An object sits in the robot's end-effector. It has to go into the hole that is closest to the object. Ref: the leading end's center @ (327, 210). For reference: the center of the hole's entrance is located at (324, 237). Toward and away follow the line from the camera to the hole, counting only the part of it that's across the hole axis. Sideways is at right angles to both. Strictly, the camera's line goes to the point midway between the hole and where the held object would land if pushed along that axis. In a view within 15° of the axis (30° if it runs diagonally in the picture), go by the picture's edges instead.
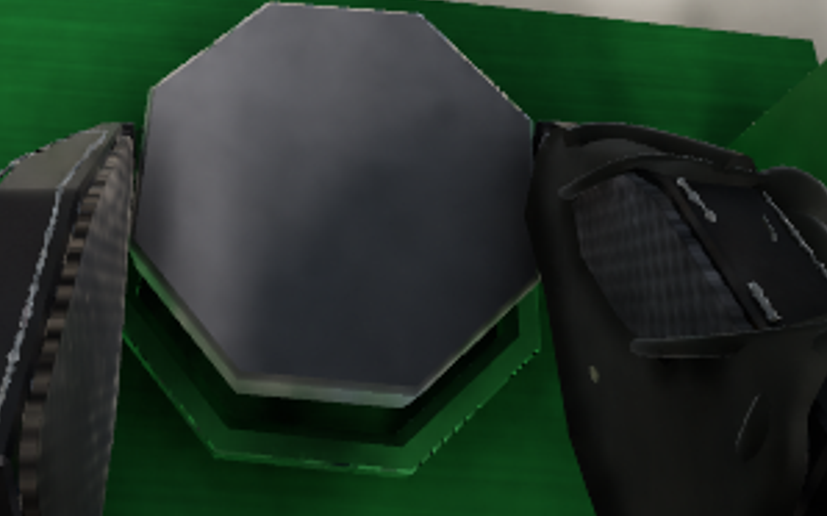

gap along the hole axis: 7.4 mm
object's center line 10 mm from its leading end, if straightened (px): (339, 176)
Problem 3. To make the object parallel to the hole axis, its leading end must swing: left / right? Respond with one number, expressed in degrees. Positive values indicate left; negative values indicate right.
1
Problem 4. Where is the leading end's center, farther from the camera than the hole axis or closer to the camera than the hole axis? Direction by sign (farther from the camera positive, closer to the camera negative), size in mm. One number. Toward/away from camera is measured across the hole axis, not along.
0.4
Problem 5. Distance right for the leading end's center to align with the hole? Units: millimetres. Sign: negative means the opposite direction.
0.7
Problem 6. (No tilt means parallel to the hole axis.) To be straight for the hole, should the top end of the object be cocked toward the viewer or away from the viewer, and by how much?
Away from the viewer, 5°
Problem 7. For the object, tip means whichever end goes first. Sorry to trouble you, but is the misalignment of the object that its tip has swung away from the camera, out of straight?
Yes
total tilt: 5°
